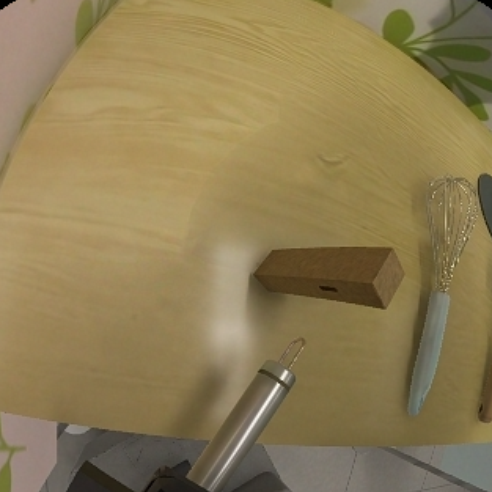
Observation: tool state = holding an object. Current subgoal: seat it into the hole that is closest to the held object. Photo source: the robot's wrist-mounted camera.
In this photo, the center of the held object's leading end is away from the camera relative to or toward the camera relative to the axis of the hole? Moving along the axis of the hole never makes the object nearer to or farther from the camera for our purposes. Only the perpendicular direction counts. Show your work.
Leading end at (302,337), hole at (328,288)
Gap along the axis ≈ 29.7 mm
Pushed straight in, it lands at (330,296)
Its miss has a component of 5.1 px away from the camera
Scale that way ≈ 0.78 px/mm
Offset = 5.1 / 0.78 = 6.5 mm
Answer: Away
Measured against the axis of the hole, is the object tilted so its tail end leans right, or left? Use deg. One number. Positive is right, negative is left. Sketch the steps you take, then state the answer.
Leading end at (302,337)
50 mm back along its center line: (250,415)
If it were straight, that would be at (248,414)
The difference has a component of 2.2 px right
At about 1.95 px/mm, that's 2.2 / 1.95 = 1.1 mm
Its tail end leans asin(1.1 / 50) = 1° that way, so its leading end points left
Answer: 1
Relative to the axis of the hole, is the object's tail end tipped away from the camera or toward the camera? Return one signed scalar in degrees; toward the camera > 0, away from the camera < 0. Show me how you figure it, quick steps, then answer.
If it were straight, the object would be seen about 73° from end-on
It's seen about 70° from end-on
Its tail end leans 73 - 70 = 3° toward the camera, so its leading end points away from the camera
Answer: 3
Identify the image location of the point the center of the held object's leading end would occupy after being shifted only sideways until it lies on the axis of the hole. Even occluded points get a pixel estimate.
(299,331)
